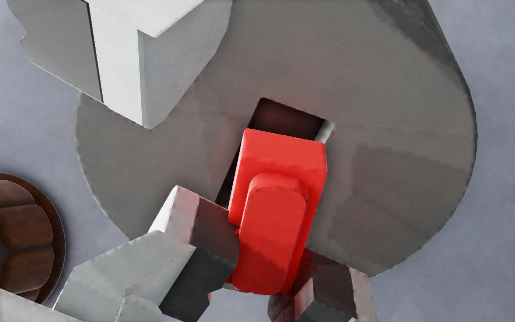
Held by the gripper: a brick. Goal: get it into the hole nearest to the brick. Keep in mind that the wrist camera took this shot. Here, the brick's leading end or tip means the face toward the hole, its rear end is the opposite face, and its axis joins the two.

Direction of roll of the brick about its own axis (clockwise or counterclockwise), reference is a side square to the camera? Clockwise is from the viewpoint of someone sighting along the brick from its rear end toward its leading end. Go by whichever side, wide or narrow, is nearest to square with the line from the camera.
Clockwise

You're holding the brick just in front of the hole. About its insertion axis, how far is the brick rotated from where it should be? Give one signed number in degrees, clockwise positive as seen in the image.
-9.8°

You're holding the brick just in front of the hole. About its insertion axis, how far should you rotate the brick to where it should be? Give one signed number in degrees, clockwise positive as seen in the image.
+9.8°

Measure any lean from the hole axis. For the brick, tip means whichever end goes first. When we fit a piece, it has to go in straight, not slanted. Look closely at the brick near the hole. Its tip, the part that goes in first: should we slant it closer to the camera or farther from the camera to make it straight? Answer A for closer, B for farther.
A

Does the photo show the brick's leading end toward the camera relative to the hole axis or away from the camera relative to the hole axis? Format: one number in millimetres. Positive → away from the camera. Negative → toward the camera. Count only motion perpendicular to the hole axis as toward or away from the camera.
0.6

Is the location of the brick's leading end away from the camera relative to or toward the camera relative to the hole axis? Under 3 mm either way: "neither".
neither

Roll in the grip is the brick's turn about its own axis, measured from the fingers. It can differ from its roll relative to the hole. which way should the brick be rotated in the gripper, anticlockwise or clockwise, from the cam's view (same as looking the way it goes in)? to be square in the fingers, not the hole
clockwise

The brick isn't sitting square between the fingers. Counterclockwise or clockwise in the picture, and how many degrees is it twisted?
Counterclockwise, 18.2°

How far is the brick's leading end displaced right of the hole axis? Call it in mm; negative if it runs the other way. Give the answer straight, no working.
0.3

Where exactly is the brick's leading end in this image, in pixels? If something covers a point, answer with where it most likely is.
(269, 199)

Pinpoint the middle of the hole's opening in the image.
(270, 167)

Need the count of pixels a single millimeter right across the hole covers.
4.5

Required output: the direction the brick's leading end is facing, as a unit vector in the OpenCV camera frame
[0.05, -0.53, 0.84]

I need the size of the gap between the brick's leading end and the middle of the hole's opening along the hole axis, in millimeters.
10.4 mm

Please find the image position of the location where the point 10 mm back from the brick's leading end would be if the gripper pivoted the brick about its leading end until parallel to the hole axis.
(266, 233)

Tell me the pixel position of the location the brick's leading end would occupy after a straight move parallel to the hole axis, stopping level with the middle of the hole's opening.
(271, 169)
